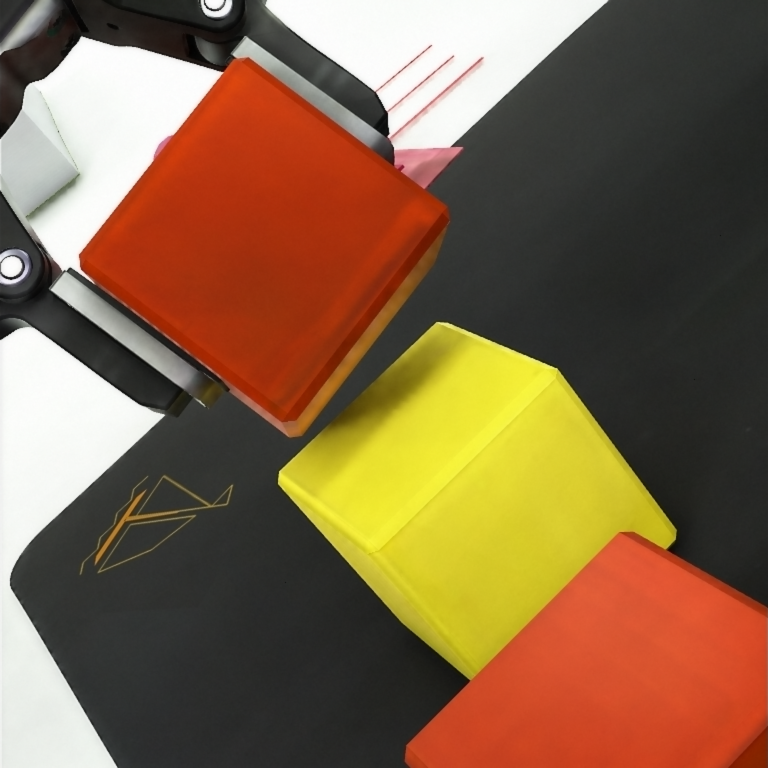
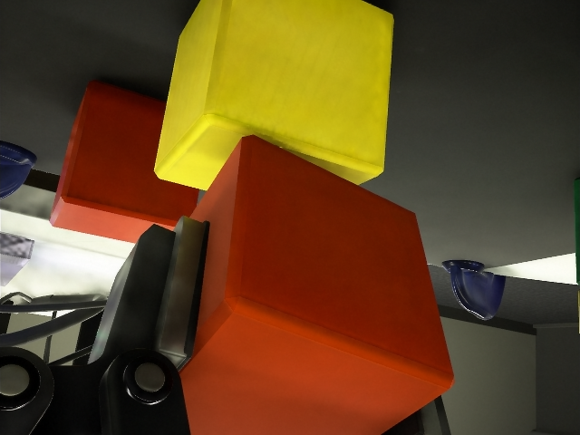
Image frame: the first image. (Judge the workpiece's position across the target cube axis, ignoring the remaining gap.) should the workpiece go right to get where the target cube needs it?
no
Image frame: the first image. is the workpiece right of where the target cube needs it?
yes
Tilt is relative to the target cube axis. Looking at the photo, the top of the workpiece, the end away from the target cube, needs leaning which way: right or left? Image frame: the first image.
right
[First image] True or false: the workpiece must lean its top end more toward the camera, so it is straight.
True
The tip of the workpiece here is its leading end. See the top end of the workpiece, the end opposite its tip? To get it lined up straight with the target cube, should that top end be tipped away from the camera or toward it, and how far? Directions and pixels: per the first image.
Toward the camera, 28.2 degrees.
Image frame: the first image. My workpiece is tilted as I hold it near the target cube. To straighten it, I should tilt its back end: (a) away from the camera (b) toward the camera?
b
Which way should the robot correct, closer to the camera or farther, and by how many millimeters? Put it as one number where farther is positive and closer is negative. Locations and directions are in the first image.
-7 mm
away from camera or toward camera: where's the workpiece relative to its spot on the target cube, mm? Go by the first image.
away from camera, 7 mm
